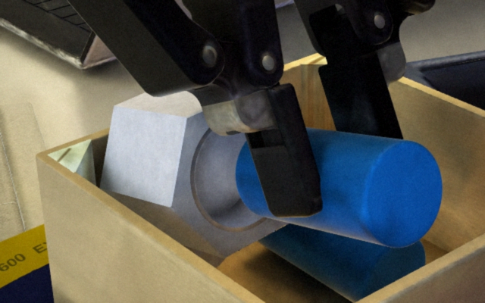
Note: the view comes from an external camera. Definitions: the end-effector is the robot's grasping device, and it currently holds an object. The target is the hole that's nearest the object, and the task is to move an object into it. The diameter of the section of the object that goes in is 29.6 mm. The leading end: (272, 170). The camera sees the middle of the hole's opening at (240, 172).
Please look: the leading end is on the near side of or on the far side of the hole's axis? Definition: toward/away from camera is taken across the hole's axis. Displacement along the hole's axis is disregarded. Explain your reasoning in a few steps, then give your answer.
Leading end at (272, 170), hole at (240, 172)
Gap along the axis ≈ 1.1 mm
Pushed straight in, it lands at (269, 170)
Its miss has a component of 28.0 px to the far side
Scale that way ≈ 2.55 px/mm
Offset = 28.0 / 2.55 = 11.0 mm
So: far side

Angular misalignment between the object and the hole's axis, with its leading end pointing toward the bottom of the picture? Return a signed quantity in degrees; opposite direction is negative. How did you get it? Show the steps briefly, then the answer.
Leading end at (272, 170)
50 mm back along its center line: (380, 190)
If it were straight, that would be at (381, 192)
The difference has a component of 1.6 px toward the top of the picture
At about 3.59 px/mm, that's 1.6 / 3.59 = 0.4 mm
Its tail end leans asin(0.4 / 50) = 0° that way
So: 0

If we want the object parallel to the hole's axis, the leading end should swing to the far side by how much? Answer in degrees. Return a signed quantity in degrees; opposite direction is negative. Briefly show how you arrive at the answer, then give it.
Leading end at (272, 170)
50 mm back along its center line: (380, 190)
If it were straight, that would be at (381, 192)
The difference has a component of 0.9 px to the near side
At about 2.62 px/mm, that's 0.9 / 2.62 = 0.3 mm
Its tail end leans asin(0.3 / 50) = 0° that way
So: 0

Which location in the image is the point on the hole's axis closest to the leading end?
(242, 172)
